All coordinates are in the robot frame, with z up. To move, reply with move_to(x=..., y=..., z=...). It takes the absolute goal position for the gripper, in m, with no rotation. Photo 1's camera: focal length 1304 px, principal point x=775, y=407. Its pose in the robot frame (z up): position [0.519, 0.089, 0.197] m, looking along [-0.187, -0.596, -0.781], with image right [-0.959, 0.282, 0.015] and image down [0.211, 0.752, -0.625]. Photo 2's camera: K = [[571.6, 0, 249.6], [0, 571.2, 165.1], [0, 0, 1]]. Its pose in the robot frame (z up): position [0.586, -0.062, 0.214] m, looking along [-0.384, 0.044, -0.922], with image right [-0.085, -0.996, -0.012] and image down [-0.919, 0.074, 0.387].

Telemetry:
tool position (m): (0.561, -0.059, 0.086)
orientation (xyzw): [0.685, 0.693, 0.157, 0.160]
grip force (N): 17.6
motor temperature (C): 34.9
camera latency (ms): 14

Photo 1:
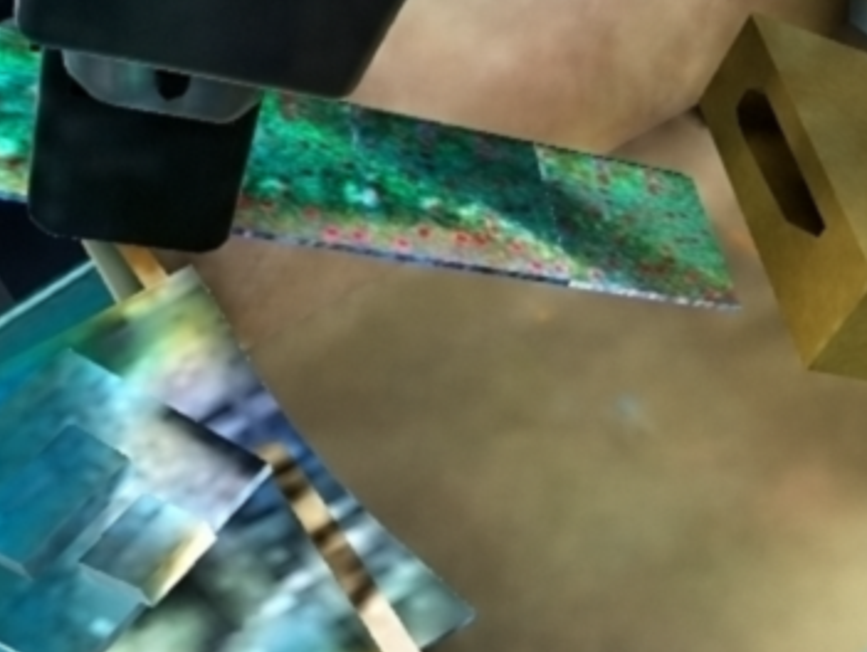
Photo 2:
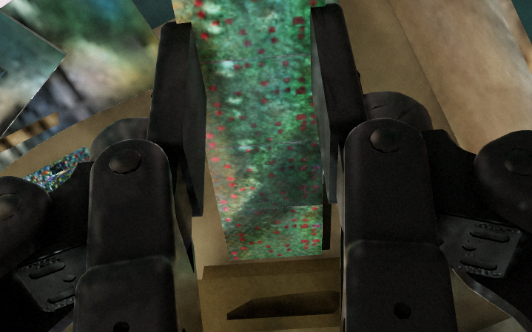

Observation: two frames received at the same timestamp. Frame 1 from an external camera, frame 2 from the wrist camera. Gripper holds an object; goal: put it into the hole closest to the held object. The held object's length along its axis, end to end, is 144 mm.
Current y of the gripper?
-0.059
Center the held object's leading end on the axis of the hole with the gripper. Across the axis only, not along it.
move_to(x=0.552, y=-0.059, z=0.101)
